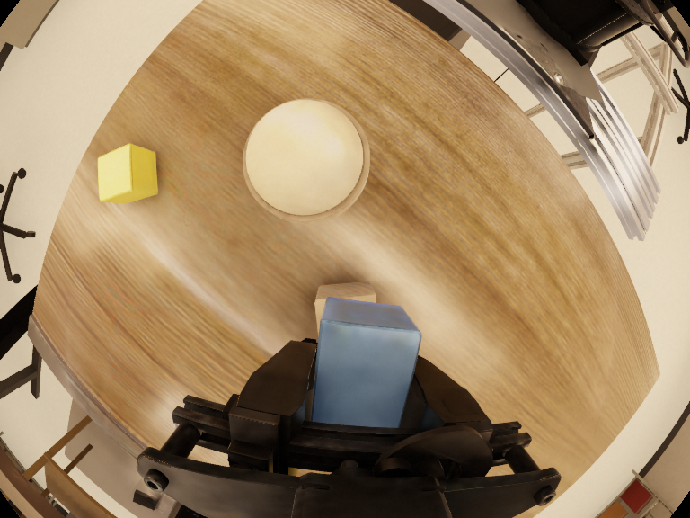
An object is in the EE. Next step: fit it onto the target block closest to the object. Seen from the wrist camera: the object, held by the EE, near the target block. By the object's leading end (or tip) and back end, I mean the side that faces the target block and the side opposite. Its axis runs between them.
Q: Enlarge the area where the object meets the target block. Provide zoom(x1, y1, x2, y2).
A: zoom(250, 220, 510, 480)
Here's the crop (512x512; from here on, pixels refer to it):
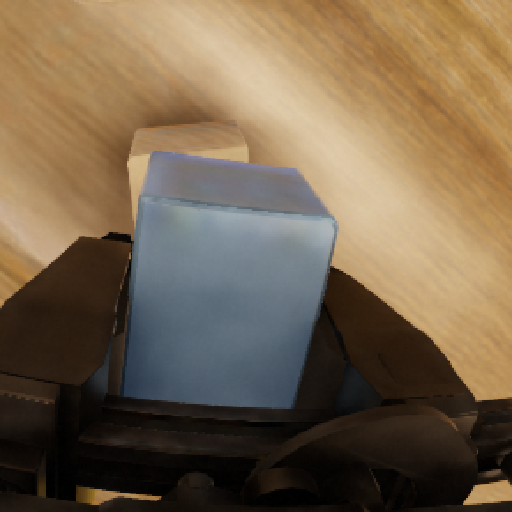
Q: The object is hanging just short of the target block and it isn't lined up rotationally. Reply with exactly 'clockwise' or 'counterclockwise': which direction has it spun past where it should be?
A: clockwise
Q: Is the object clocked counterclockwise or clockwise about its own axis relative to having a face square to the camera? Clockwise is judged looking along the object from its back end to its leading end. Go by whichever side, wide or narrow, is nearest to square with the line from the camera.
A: clockwise
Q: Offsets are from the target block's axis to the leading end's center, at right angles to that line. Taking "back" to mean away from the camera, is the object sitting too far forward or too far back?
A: too far forward
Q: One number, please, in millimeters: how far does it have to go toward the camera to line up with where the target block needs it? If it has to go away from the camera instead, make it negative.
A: -5 mm
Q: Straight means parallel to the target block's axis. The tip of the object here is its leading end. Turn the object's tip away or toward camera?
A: toward
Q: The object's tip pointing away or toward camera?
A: away
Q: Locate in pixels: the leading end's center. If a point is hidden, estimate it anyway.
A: (207, 296)
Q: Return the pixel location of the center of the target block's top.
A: (195, 263)
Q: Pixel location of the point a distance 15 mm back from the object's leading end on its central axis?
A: (209, 333)
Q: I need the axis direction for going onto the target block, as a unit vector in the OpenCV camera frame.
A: [-0.02, -0.13, 0.99]
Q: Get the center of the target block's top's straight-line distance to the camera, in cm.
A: 14.6 cm
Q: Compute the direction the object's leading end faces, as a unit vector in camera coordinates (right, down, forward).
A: [0.00, -0.09, 1.00]
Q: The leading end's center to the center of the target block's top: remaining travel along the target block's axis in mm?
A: 26 mm
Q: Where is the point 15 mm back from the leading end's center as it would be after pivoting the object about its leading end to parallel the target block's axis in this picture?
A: (211, 335)
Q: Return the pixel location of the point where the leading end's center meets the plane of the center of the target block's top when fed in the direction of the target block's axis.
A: (201, 245)
